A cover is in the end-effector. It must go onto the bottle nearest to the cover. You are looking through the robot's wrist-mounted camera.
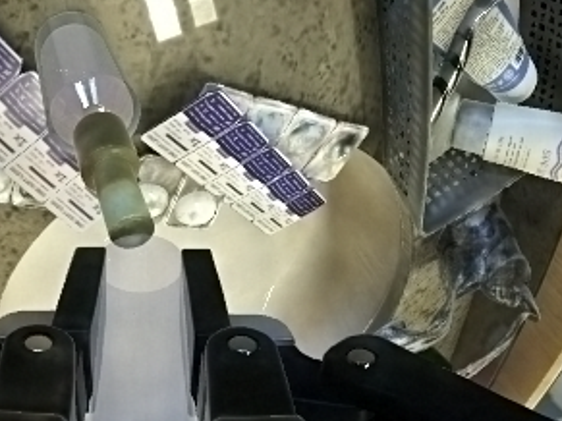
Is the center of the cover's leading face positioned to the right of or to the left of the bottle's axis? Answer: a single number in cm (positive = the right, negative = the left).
-0.07
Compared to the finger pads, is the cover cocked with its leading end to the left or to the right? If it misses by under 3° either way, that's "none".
none
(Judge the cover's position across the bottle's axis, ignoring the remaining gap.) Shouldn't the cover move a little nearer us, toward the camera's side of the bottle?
Yes
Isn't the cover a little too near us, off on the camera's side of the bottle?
No
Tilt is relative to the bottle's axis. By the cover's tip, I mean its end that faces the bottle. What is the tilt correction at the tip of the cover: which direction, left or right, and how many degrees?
Left, 13°
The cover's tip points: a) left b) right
b
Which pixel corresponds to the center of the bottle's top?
x=133, y=233
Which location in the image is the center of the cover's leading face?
x=140, y=264
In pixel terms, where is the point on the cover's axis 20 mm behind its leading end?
x=141, y=329
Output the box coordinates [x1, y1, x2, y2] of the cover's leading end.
[97, 234, 184, 292]
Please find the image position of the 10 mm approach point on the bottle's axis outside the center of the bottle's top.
x=142, y=261
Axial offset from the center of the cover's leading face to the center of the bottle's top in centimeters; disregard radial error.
0.95 cm
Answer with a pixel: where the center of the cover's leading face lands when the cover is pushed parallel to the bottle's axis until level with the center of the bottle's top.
x=132, y=239
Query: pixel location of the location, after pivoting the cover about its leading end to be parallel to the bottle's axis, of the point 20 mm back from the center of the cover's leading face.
x=162, y=327
